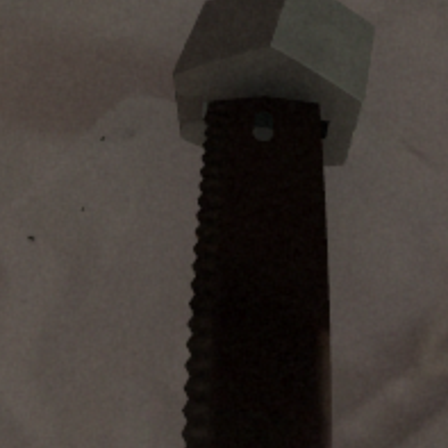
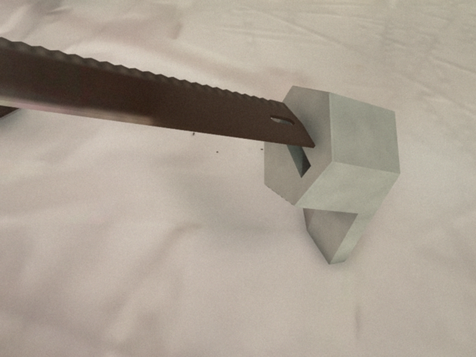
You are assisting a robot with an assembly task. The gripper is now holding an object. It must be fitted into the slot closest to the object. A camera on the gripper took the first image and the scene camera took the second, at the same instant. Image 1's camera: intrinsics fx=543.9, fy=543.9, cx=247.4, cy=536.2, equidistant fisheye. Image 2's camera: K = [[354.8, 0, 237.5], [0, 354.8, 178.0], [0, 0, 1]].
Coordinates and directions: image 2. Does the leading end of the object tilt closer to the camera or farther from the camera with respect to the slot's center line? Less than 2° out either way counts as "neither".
Farther

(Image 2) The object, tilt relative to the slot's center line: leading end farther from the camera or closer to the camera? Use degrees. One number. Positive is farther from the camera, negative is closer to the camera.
+10

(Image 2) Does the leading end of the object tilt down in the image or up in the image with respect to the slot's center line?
Up

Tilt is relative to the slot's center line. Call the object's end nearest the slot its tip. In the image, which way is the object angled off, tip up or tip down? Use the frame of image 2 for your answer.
Tip up

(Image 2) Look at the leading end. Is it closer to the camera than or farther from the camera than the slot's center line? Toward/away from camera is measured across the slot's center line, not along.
Closer

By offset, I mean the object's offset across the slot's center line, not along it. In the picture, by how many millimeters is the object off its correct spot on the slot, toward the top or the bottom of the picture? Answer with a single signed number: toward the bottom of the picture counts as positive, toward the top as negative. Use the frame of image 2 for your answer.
-8 mm

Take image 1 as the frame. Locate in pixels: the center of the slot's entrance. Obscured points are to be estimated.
(264, 118)

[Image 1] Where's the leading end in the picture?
(264, 98)

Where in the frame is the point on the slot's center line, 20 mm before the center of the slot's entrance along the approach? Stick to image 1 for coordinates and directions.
(249, 175)

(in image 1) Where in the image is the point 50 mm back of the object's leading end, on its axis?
(260, 263)

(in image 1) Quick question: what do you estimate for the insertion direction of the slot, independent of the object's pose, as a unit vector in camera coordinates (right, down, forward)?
[0.19, -0.98, 0.00]

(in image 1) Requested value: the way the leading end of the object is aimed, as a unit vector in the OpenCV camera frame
[0.03, -1.00, 0.07]

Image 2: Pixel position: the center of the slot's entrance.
(292, 143)

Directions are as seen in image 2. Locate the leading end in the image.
(301, 125)

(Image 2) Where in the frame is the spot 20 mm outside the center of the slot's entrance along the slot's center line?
(250, 135)

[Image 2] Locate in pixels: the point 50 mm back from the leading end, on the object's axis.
(187, 103)

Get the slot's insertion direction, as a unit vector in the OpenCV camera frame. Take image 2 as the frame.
[0.88, 0.12, 0.45]

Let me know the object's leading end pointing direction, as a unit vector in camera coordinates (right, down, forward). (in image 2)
[0.81, 0.04, 0.59]

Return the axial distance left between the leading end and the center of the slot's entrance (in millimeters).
2 mm

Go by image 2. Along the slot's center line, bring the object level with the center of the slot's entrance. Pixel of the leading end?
(304, 125)

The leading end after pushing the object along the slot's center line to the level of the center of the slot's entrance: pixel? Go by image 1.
(265, 93)

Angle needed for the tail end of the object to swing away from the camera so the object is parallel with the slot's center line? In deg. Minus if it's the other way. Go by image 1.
+5

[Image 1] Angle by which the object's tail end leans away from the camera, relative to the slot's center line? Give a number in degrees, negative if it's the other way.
-5
